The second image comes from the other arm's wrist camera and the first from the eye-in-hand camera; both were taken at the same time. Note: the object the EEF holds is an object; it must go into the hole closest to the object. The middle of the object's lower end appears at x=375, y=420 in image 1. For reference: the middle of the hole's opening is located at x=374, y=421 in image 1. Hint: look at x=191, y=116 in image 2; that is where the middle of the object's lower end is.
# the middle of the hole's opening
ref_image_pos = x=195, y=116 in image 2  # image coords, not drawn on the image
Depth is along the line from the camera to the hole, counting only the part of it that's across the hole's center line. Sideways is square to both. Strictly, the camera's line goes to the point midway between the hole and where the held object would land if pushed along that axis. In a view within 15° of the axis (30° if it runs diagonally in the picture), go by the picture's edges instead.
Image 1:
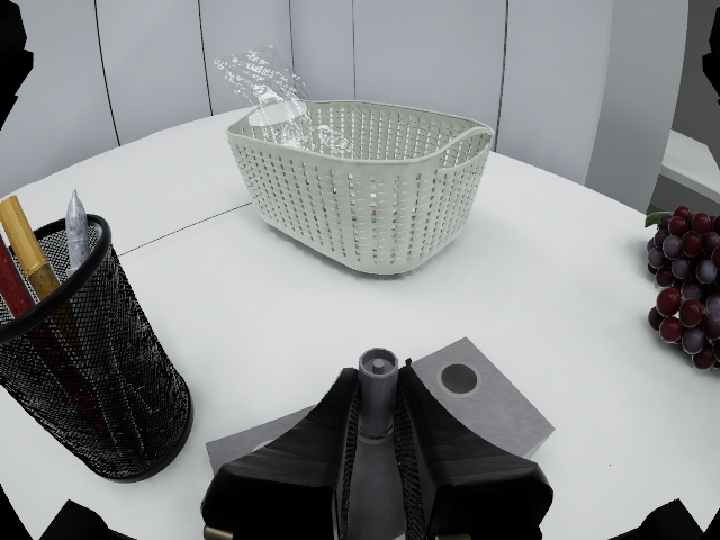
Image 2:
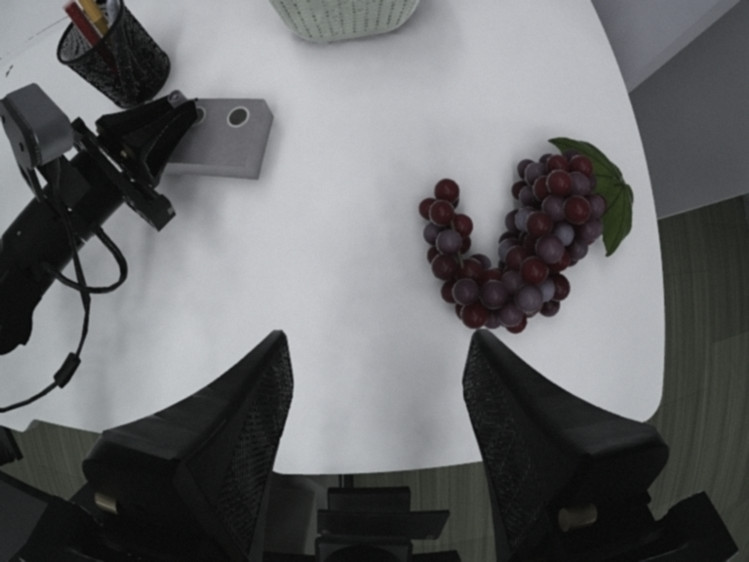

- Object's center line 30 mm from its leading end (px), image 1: x=378, y=374
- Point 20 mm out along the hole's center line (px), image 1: x=375, y=395
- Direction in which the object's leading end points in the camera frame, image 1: [0.01, 0.82, 0.57]
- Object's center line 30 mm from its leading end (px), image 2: x=177, y=99
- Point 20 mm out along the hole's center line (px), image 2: x=185, y=106
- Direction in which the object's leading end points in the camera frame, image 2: [-0.03, 0.06, 1.00]
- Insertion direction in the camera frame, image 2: [-0.01, 0.05, 1.00]
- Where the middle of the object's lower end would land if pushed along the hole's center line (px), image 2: x=194, y=118
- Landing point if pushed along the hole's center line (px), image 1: x=375, y=426

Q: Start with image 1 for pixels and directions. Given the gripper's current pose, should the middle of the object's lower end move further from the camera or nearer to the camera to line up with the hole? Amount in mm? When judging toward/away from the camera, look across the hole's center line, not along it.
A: Further, 2 mm

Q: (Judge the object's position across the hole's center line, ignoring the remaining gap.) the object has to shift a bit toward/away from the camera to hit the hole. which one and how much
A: away, 2 mm
